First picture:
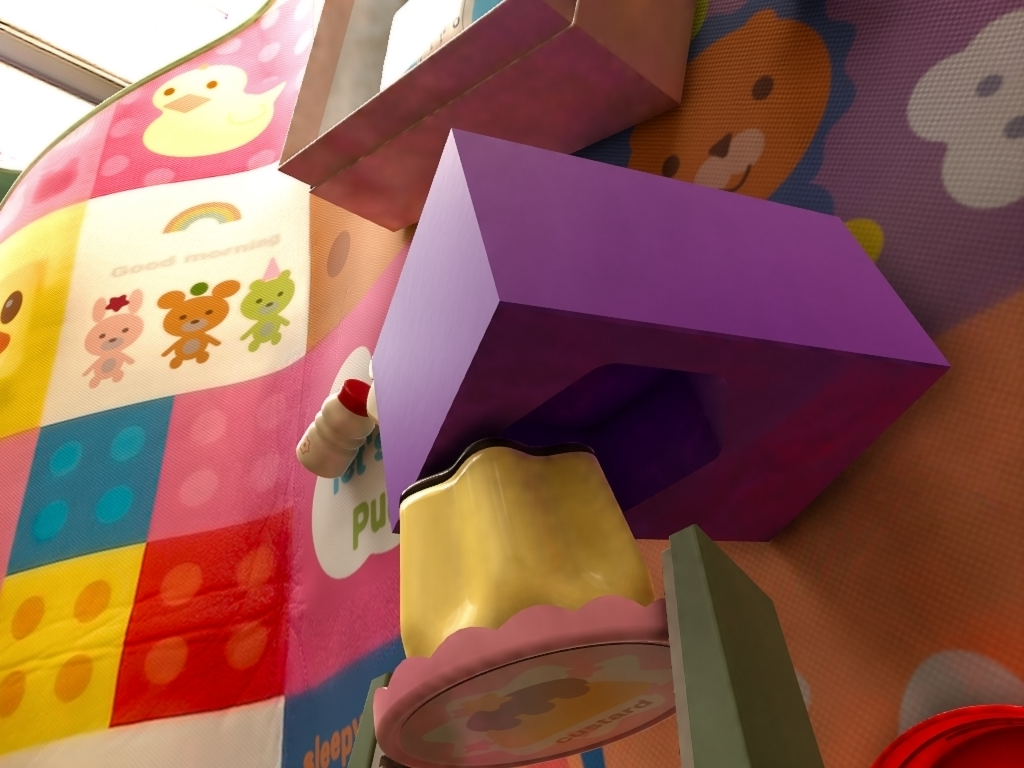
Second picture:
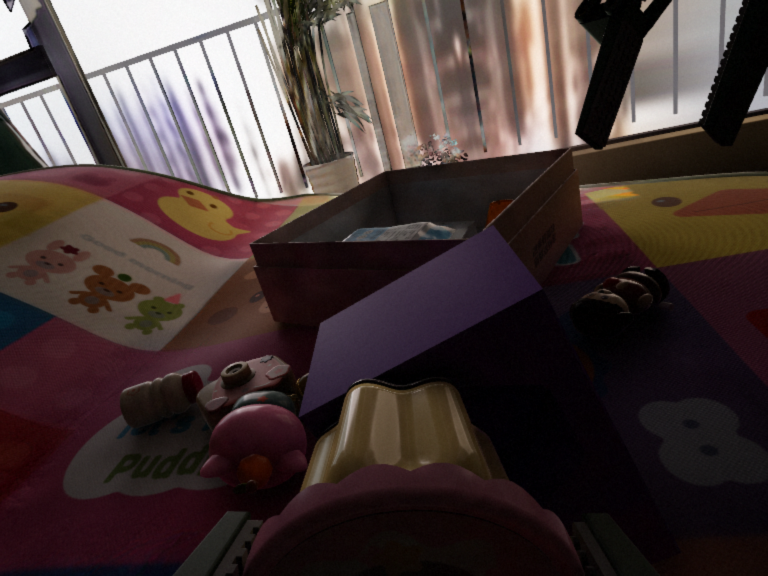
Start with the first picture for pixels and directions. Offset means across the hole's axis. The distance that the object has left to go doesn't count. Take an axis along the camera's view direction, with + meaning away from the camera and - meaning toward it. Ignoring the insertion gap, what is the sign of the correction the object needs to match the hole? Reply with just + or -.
-
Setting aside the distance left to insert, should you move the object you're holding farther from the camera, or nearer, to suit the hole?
Nearer
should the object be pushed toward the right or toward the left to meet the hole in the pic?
toward the right
